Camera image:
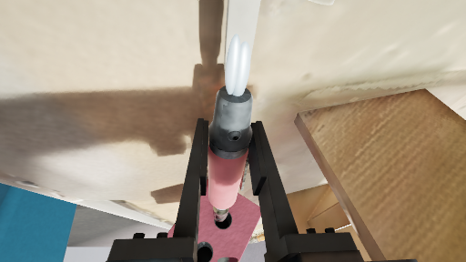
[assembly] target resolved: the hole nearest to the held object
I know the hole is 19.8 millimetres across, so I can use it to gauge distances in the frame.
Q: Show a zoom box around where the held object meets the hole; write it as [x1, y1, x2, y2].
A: [160, 160, 260, 260]
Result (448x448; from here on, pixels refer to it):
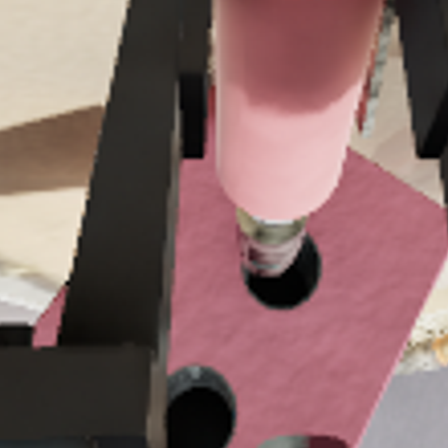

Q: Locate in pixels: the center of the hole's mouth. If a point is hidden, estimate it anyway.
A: (282, 266)

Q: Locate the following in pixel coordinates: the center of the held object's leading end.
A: (267, 247)

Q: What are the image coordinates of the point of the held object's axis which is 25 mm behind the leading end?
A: (272, 206)

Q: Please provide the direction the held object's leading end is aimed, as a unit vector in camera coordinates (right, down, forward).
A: [-0.10, 0.70, 0.70]

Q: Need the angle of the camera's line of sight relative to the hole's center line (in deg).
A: 12.4 deg

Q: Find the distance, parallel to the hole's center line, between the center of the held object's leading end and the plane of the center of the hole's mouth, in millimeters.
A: Unclear when looking along the axis: probably 0 to 16 mm. A look from the side would settle it.

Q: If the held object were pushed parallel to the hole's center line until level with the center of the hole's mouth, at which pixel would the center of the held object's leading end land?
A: (266, 256)

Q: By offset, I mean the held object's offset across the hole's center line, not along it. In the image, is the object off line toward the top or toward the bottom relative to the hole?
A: Toward the top

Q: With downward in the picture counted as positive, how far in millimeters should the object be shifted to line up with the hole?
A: +2 mm

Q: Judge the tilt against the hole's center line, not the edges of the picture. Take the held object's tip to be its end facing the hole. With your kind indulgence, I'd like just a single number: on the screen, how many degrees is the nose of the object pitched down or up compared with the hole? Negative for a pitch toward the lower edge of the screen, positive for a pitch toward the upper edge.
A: -7.4°
